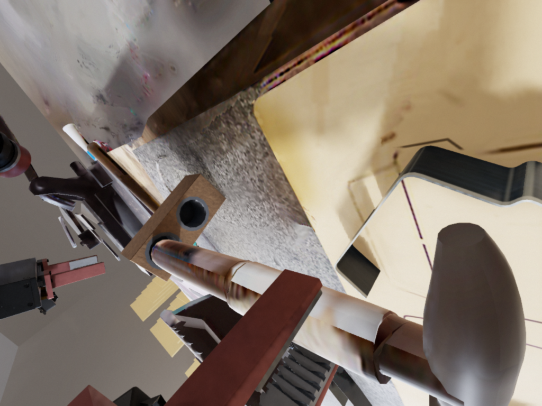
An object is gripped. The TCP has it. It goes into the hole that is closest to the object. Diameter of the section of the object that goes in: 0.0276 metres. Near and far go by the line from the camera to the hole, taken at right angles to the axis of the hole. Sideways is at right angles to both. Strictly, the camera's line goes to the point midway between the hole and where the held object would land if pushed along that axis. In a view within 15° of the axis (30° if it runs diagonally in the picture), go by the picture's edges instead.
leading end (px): [164, 252]
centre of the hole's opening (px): [165, 250]
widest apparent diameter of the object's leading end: 29 px
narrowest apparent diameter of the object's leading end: 25 px
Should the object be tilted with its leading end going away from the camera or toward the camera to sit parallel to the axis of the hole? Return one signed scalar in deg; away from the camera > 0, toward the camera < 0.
0
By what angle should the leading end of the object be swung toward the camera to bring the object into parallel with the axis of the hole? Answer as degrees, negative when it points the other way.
0
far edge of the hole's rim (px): [178, 256]
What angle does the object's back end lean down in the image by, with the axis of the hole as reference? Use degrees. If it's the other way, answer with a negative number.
0
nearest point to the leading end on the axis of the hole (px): [165, 250]
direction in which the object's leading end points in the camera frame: [-0.67, -0.01, 0.74]
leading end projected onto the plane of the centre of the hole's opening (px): [164, 252]
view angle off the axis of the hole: 23 degrees
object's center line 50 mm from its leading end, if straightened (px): [187, 262]
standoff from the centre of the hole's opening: 0.8 mm
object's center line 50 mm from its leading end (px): [187, 262]
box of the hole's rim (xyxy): [149, 235, 179, 265]
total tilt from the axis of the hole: 1 degree
